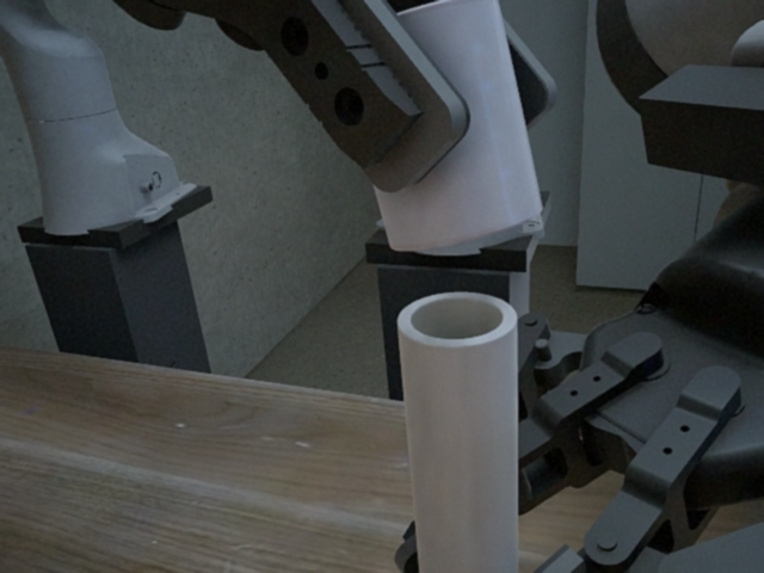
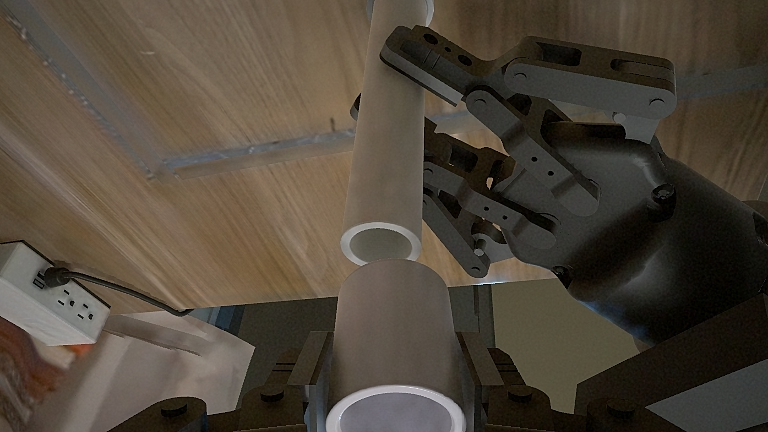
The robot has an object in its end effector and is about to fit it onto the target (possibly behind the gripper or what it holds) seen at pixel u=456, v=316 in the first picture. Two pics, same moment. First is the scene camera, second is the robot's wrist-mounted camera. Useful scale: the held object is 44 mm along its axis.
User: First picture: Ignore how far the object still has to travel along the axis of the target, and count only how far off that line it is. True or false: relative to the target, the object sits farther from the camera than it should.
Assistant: True
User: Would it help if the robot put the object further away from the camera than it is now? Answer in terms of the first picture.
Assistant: No
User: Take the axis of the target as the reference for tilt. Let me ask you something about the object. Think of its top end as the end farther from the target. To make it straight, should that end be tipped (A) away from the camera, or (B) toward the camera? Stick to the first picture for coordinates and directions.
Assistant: B
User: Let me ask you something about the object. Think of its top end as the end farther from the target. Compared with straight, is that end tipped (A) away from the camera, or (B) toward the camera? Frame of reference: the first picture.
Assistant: A
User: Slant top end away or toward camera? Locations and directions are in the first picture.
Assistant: toward
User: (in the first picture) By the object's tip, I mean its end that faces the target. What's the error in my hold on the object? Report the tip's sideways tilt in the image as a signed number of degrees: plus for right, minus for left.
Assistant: 11°
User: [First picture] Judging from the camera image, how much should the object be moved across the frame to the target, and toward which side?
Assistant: 2.6 mm toward the left
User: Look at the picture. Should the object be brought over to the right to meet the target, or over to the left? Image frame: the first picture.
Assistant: left
